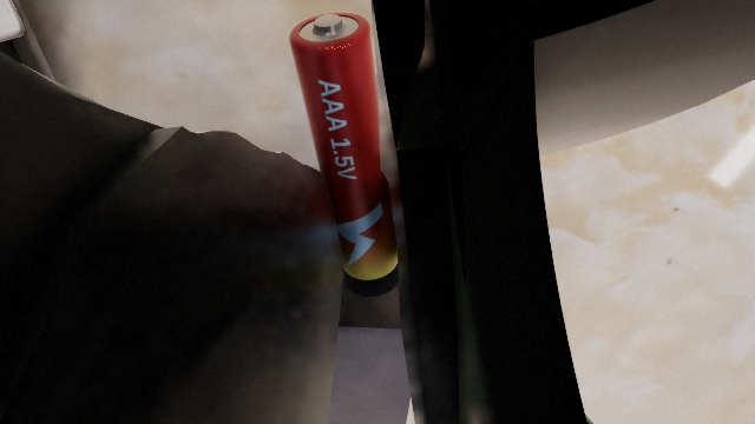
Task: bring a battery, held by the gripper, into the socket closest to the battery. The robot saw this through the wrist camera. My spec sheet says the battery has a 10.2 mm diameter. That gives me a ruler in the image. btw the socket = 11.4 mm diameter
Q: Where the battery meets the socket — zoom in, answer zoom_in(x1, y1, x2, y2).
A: zoom_in(230, 124, 530, 424)
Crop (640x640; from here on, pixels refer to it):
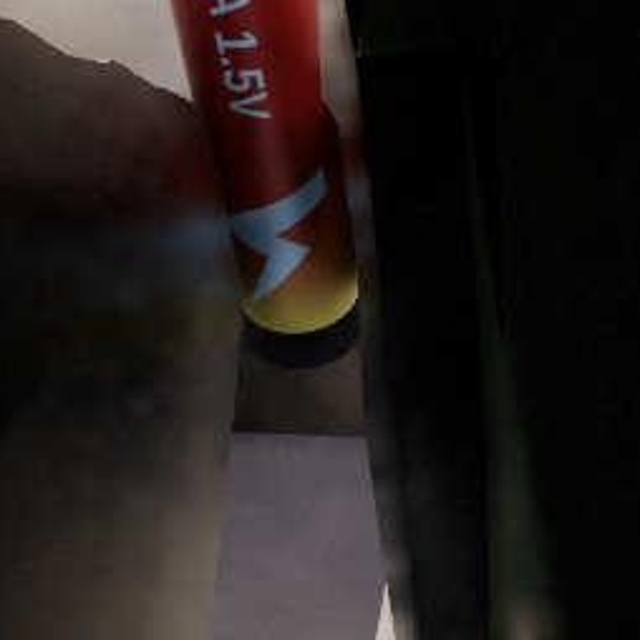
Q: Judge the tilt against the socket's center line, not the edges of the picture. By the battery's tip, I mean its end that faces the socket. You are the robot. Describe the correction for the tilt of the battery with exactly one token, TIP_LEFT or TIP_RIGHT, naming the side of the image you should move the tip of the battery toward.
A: TIP_LEFT
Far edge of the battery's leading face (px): (302, 246)
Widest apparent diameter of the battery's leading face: 122 px
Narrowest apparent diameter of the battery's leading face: 90 px
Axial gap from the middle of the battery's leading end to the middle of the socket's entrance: 5.7 mm
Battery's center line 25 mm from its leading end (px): (257, 50)
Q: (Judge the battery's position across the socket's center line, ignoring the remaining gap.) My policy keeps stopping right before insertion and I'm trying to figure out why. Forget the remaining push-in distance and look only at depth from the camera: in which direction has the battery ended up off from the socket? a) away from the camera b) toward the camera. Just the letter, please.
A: b
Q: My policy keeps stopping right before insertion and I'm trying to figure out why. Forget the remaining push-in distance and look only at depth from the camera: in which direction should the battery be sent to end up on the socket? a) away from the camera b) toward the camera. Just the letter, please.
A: a
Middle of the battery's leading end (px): (300, 291)
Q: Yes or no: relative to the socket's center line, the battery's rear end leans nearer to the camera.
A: No
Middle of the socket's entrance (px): (298, 316)
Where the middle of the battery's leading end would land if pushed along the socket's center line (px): (298, 332)
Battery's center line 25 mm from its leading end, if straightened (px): (309, 57)
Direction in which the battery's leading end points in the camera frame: [0.11, 0.72, 0.68]
